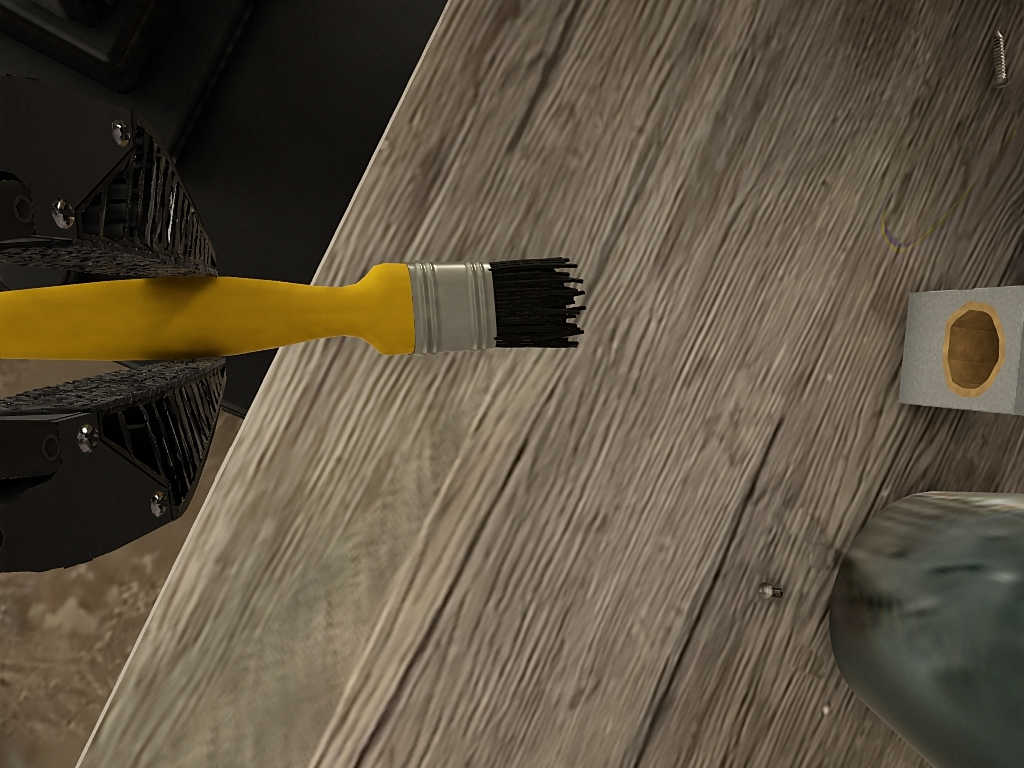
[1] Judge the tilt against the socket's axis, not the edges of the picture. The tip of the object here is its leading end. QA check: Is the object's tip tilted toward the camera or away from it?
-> The tip is tilted 13° away from the camera.
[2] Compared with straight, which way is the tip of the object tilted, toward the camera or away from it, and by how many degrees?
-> Away from the camera, 13°
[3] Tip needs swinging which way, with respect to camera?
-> Toward the camera.
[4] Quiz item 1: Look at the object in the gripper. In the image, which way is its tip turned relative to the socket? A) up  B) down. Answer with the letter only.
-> A
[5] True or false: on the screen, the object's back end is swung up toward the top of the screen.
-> False
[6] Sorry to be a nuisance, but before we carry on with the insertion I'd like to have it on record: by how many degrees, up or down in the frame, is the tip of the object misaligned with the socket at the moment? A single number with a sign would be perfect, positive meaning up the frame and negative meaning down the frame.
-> +7°
